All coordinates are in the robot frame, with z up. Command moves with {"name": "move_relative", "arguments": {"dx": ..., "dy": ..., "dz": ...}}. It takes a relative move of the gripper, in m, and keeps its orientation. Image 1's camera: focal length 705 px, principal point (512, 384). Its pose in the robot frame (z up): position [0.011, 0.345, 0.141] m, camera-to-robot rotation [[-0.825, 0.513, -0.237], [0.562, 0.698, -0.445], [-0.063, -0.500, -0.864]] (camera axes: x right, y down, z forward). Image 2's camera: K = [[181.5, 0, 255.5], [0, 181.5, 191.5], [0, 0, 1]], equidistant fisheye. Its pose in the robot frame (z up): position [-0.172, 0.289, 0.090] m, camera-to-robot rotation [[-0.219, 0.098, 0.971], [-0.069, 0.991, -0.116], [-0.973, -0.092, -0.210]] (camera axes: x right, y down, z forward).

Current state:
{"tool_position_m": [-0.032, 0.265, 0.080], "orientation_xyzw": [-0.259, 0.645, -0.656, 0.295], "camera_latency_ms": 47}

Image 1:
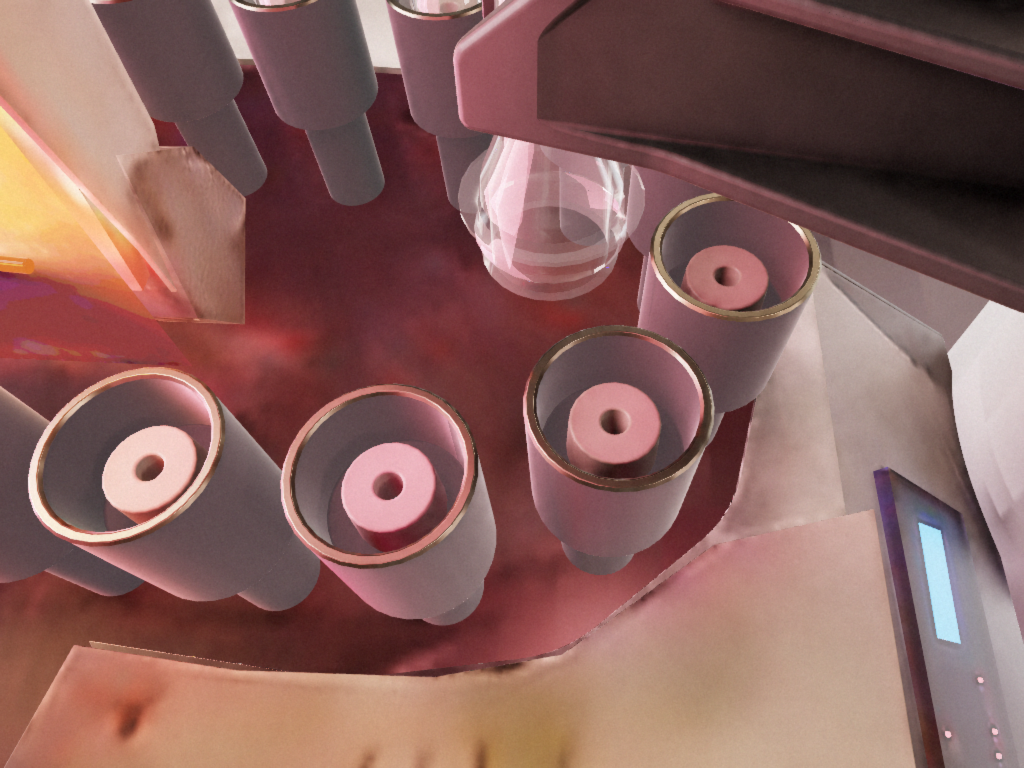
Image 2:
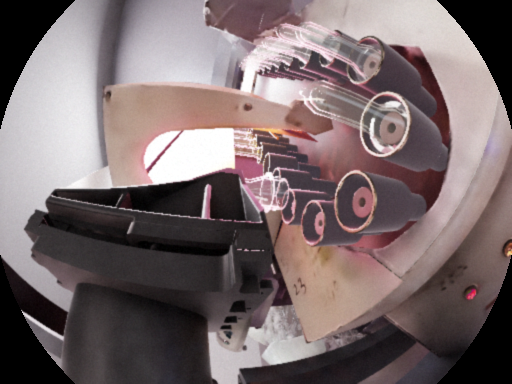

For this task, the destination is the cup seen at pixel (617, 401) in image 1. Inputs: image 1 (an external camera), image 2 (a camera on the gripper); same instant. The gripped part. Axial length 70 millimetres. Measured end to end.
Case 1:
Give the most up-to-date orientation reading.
[-0.259, 0.645, -0.656, 0.295]
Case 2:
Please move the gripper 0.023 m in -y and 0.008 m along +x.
{"name": "move_relative", "arguments": {"dx": 0.008, "dy": -0.023, "dz": 0.000}}
